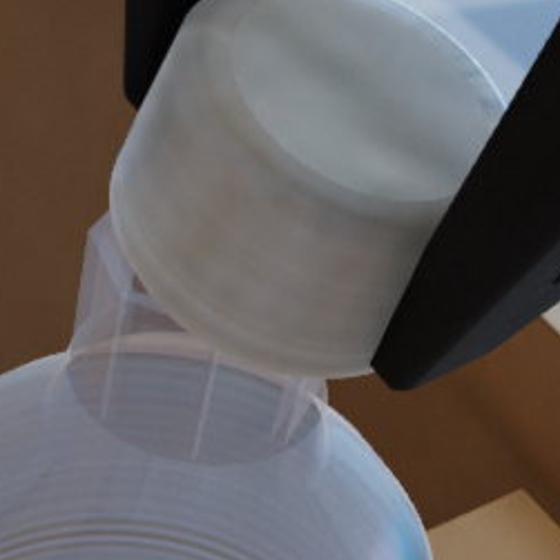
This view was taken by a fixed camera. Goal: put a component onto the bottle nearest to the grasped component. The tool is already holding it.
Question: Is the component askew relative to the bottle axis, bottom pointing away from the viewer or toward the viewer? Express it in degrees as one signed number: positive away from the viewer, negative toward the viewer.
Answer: 9
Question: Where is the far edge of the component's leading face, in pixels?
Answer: [300, 147]
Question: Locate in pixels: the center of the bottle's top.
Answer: [222, 252]
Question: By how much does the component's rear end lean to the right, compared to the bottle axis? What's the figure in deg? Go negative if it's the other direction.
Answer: 12
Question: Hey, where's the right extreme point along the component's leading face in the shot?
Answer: [418, 305]
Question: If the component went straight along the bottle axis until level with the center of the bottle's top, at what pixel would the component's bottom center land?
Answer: [255, 326]
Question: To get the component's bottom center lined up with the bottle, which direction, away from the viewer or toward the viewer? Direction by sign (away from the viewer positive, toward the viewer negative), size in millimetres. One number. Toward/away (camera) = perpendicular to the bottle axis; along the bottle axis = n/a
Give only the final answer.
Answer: 9
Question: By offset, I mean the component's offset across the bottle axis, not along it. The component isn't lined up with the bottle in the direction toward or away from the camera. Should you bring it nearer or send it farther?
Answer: Farther
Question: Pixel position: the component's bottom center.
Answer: [273, 250]
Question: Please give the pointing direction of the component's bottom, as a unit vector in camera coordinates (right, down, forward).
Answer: [-0.46, 0.57, 0.68]
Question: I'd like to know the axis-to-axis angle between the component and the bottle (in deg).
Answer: 15
